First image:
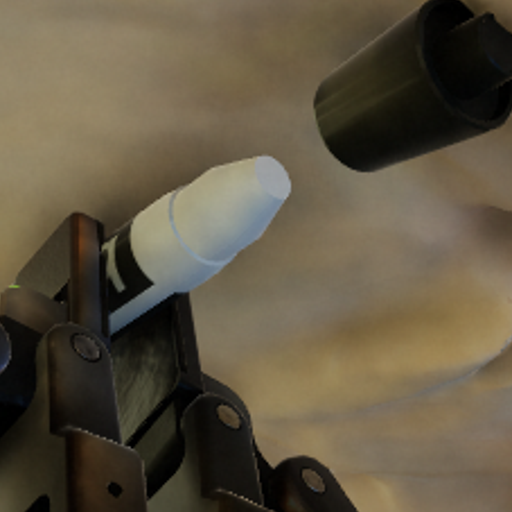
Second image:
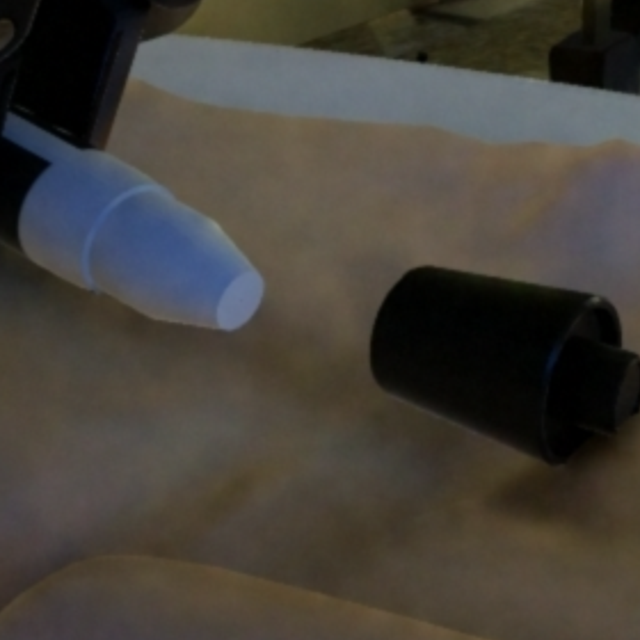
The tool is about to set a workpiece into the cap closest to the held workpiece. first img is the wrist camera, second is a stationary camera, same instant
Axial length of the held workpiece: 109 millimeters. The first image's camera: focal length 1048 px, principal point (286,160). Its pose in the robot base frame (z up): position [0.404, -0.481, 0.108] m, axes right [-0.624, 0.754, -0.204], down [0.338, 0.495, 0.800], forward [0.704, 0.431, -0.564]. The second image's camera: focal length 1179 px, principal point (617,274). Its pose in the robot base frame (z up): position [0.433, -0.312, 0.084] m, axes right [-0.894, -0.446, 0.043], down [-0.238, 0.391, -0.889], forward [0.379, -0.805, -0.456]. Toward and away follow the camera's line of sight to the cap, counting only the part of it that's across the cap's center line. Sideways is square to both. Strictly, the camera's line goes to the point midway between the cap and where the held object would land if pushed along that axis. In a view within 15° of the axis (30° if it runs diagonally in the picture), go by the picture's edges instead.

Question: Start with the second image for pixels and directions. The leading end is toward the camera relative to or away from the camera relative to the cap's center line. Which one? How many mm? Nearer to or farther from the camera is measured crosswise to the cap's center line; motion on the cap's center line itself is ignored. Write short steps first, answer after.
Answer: The second image: leading end at (240,300), cap at (410,330)
The first image: leading end at (272,176), cap at (353,122)
Let g be the gap along the axis, d the offset away from the second image's camera, and s the offset downward in the second image
s ≈ 2.5 mm
In the second image it looks 20.7 mm out along the axis: 0.85 g - 0.52 d + 0.01 s = 20.7
In the first image it looks 1.6 mm across the axis (down is positive): -1.0 d - 0.03 s = 1.6
Solving: g = 23.3 mm, d = -1.7 mm
So: Toward, 1.7 mm
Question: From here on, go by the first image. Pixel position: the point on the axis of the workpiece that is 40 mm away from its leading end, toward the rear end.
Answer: (131,275)
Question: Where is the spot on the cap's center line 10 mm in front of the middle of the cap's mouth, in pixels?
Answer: (310,146)
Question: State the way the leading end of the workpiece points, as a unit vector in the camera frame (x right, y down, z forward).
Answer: [0.67, -0.47, -0.57]
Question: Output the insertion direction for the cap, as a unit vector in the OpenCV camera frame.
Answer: [0.62, -0.33, -0.71]
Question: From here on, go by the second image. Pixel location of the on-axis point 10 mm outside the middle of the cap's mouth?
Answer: (341,309)
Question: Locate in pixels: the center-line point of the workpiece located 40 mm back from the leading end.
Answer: (13,175)
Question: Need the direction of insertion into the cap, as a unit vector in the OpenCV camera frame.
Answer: [0.89, 0.23, -0.38]
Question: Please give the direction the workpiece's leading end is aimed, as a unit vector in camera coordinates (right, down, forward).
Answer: [0.86, 0.41, -0.31]
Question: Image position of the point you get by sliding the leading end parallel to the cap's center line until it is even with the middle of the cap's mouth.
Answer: (396,348)
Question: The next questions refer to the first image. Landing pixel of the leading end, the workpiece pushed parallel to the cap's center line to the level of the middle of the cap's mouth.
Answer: (368,127)
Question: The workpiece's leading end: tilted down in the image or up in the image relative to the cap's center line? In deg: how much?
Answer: Up, 6 deg
